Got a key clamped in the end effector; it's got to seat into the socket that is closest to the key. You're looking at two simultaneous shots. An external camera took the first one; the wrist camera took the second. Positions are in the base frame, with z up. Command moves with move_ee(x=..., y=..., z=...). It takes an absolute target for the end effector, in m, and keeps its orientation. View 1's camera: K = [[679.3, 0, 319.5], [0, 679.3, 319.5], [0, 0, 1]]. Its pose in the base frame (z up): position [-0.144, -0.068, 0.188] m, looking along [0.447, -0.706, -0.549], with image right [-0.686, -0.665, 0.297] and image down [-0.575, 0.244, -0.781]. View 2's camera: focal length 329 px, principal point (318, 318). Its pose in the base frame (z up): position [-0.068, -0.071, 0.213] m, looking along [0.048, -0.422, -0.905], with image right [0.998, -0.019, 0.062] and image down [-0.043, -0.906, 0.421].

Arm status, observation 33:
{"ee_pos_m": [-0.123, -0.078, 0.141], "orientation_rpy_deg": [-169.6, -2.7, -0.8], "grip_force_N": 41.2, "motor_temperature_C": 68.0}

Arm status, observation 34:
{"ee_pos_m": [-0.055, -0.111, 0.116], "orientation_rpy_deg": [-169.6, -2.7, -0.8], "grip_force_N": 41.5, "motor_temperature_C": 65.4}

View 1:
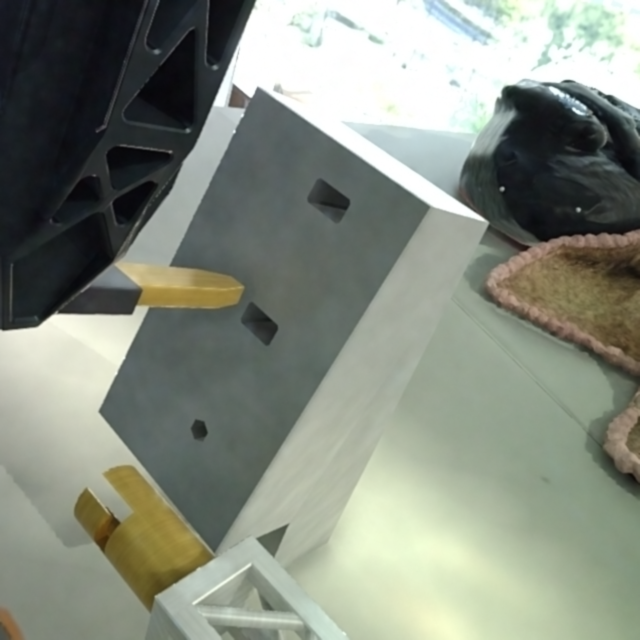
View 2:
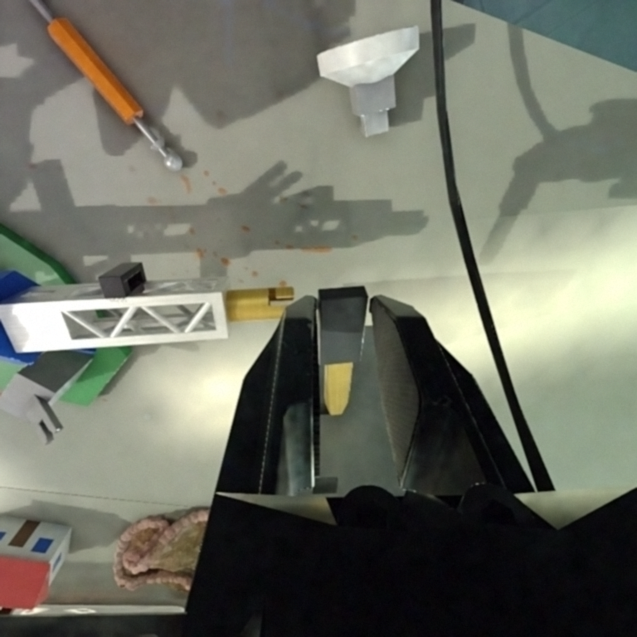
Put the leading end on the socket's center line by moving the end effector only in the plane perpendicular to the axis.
move_ee(x=-0.061, y=-0.110, z=0.111)
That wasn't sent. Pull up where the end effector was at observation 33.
[-0.123, -0.078, 0.141]
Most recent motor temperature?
65.4 C
